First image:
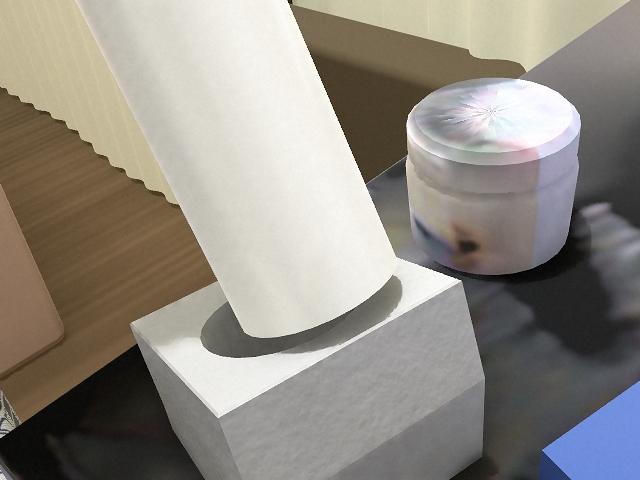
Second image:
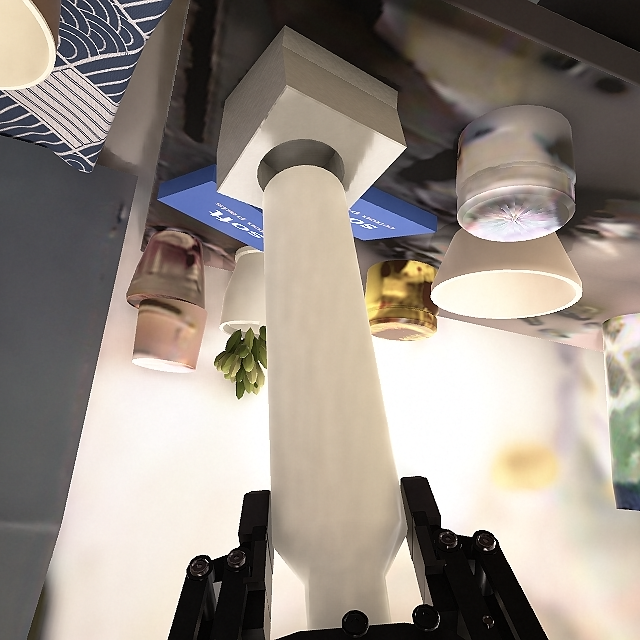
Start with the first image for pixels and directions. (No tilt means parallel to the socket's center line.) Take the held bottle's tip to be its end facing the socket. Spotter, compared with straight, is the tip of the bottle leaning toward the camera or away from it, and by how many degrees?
Toward the camera, 4°
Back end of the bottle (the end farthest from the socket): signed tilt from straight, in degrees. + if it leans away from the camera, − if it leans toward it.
4°
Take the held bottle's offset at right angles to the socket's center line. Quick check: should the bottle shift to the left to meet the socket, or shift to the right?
It should shift to the left.
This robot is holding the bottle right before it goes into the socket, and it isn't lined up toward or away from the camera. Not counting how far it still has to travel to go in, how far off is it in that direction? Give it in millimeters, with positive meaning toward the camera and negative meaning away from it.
+7 mm
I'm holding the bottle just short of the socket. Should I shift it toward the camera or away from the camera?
I should shift it away from the camera.
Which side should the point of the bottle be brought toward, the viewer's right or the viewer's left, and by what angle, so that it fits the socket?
The viewer's left, 7°
